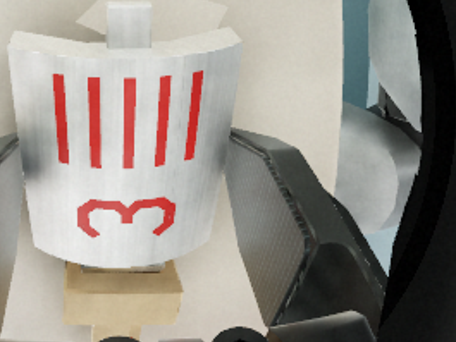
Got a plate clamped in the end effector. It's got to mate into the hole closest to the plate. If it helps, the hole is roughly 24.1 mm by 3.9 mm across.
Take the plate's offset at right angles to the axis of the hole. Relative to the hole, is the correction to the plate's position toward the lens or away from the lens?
Away from the lens
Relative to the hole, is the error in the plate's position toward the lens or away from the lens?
Toward the lens
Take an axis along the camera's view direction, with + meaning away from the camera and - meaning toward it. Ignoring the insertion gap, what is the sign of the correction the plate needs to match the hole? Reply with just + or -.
+
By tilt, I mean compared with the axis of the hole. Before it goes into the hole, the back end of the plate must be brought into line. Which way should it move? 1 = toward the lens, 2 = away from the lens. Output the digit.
2
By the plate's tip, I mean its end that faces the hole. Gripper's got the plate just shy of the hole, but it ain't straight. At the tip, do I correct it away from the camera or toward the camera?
Toward
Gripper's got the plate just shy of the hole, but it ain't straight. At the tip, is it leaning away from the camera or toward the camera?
Away
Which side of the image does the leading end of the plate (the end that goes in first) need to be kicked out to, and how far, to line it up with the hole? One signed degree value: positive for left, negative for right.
2°
